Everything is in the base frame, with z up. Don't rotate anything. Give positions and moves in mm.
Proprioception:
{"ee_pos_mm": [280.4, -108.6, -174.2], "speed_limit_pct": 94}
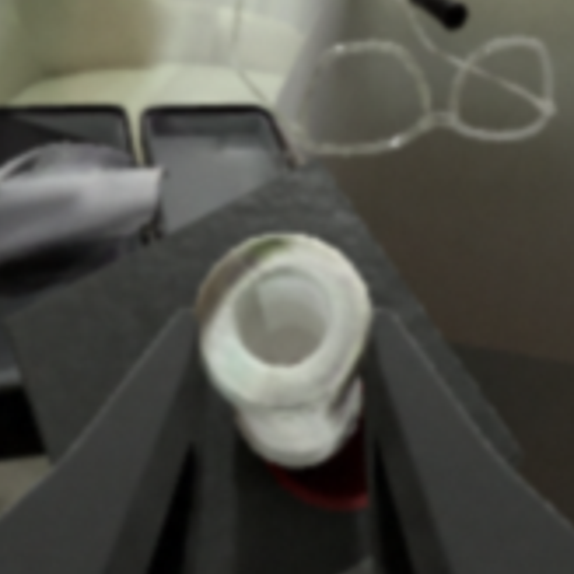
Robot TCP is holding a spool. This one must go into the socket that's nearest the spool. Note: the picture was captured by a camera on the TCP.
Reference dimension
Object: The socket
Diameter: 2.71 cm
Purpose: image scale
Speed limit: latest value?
94%
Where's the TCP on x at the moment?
280.4
